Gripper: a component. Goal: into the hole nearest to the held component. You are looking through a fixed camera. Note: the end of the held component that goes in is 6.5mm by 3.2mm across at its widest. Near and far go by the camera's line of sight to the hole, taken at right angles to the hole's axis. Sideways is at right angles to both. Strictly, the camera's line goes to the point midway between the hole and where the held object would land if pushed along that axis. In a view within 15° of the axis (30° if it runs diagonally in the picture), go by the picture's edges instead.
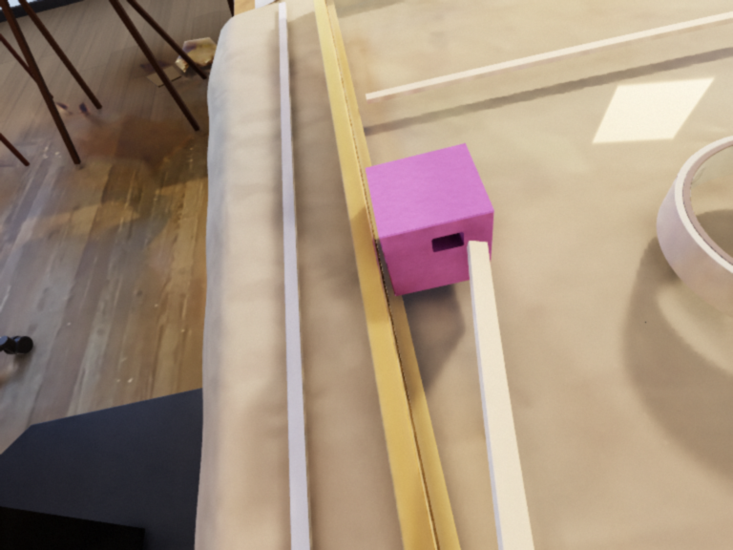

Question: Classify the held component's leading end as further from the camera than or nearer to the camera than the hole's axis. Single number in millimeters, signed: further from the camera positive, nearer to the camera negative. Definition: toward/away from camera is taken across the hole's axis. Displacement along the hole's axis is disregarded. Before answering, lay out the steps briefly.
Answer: Leading end at (477, 244), hole at (448, 242)
Gap along the axis ≈ 7.2 mm
Pushed straight in, it lands at (470, 228)
Its miss has a component of 6.0 px nearer to the camera
Scale that way ≈ 1.87 px/mm
Offset = 6.0 / 1.87 = 3.2 mm
=> -3.2
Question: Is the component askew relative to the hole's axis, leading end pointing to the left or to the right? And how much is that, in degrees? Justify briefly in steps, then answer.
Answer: Leading end at (477, 244)
50 mm back along its center line: (501, 390)
If it were straight, that would be at (534, 398)
The difference has a component of 28.7 px to the left
At about 4.28 px/mm, that's 28.7 / 4.28 = 6.7 mm
Its back end leans asin(6.7 / 50) = 8° that way, so its leading end points to the right
=> right, 8°
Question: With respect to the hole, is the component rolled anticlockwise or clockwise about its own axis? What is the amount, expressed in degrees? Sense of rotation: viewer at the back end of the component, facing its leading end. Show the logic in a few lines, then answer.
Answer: Across its leading end, its midline runs from (467, 244) to (486, 245)
Matched to the hole, that would run from (467, 245) to (486, 243)
So it's rolled about 14° clockwise
=> clockwise, 14°
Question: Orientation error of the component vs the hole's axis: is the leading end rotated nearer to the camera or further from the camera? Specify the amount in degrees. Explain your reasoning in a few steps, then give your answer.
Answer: If it were straight, the component would be seen about 54° from end-on
It's seen about 44° from end-on
Its back end leans 54 - 44 = 10° nearer to the camera, so its leading end points further from the camera
=> further, 10°
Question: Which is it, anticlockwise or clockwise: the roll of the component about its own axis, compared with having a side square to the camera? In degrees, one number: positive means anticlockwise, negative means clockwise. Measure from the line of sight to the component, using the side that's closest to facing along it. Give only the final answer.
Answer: -20
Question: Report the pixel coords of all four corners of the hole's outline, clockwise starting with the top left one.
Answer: (431, 239), (463, 231), (464, 245), (433, 252)
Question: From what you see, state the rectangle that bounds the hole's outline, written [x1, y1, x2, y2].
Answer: [431, 231, 464, 252]
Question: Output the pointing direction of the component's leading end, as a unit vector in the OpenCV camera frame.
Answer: [0.06, -0.73, 0.68]
